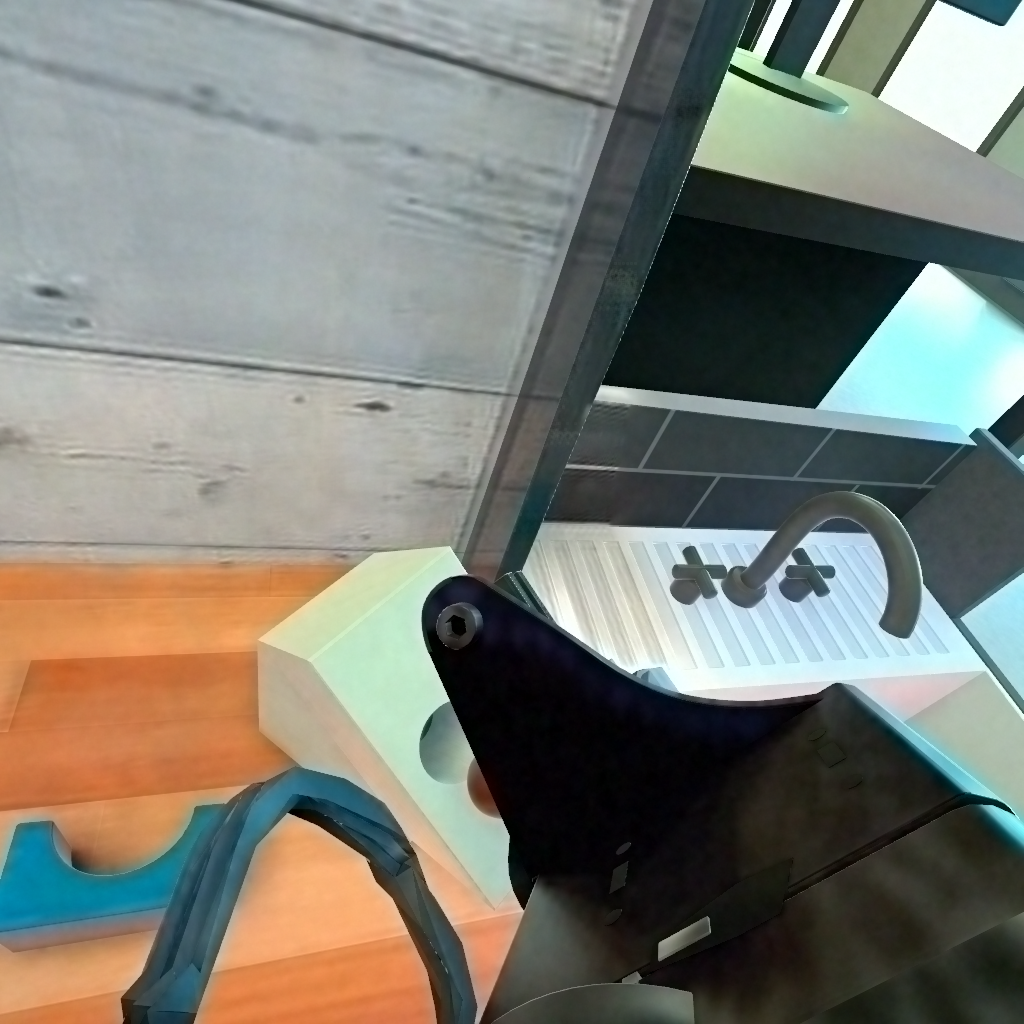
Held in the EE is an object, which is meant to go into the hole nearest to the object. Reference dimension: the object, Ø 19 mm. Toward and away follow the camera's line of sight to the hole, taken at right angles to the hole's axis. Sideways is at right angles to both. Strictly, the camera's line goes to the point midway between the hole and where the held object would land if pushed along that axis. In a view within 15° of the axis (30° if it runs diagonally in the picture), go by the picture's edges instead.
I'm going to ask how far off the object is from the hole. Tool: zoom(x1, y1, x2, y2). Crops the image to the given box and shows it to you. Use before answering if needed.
zoom(380, 660, 630, 910)
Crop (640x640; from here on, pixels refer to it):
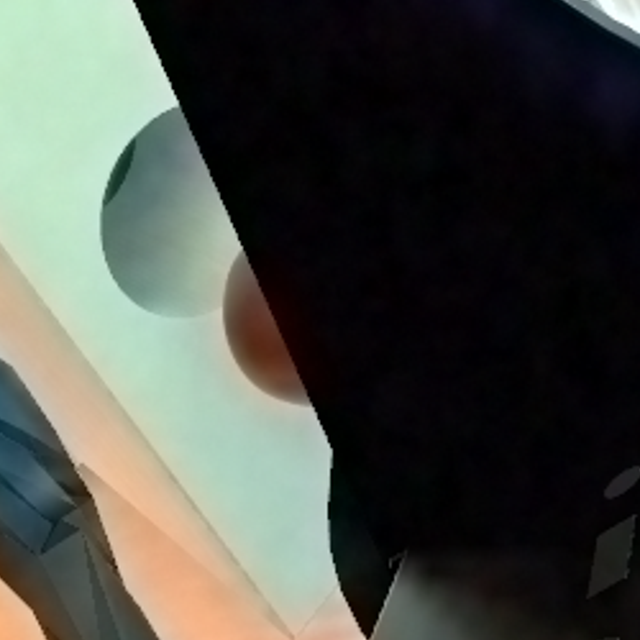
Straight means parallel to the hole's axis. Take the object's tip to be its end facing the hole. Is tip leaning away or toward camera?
toward
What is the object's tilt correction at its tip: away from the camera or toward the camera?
The tip needs 6° away from the camera.
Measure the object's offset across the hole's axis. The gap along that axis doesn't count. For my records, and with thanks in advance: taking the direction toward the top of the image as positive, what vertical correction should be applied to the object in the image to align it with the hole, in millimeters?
+6.1 mm
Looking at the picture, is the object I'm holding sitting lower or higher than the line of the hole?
lower
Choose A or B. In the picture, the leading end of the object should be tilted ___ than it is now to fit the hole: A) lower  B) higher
B
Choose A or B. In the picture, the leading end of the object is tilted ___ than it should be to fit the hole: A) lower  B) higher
A
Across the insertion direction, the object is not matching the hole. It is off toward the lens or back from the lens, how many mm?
Back from the lens, 6.0 mm.
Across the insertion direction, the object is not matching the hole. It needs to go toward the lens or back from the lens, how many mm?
Toward the lens, 6.0 mm.
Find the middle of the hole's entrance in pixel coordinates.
[196, 208]
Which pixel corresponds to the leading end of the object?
[271, 313]
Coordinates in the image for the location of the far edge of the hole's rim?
[273, 248]
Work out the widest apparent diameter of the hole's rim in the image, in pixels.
223 px
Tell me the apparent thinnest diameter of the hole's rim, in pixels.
178 px
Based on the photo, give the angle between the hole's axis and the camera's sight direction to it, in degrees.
31 degrees
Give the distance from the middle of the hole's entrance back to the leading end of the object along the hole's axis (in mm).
13.1 mm
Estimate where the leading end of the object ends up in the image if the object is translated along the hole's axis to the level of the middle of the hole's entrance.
[212, 281]
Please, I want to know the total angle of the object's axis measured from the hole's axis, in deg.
24 degrees
